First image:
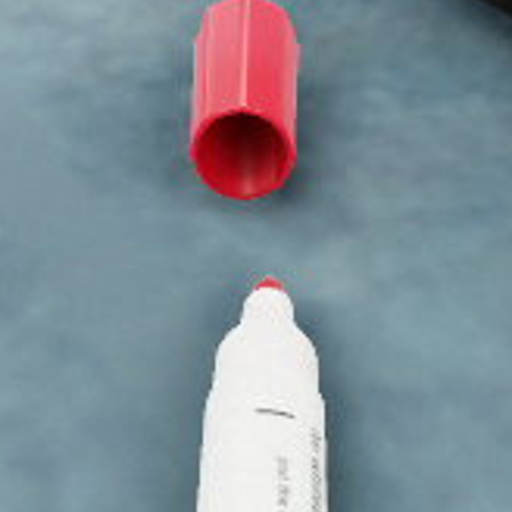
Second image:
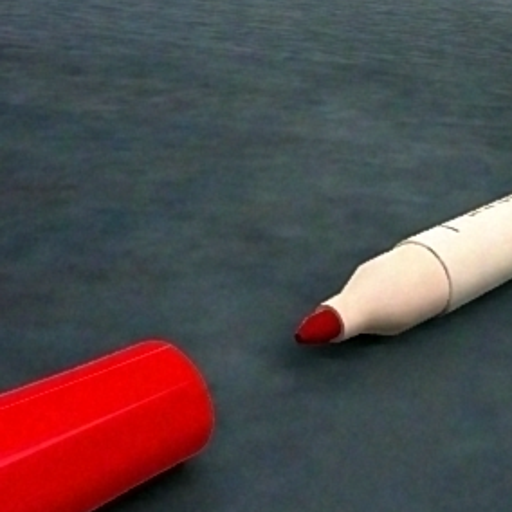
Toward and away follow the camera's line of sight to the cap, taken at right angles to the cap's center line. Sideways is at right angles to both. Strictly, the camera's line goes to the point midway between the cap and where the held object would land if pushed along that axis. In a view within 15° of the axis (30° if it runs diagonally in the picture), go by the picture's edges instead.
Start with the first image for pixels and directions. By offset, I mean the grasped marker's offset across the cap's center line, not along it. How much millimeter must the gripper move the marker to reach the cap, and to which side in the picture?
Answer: 4.2 mm to the left
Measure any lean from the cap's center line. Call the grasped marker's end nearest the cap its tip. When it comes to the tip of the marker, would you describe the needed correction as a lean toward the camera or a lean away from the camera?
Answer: Toward
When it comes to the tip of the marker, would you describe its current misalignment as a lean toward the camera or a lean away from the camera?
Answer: Away
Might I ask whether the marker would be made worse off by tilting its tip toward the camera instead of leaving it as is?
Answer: No
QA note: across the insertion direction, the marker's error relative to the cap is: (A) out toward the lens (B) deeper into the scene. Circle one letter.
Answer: B
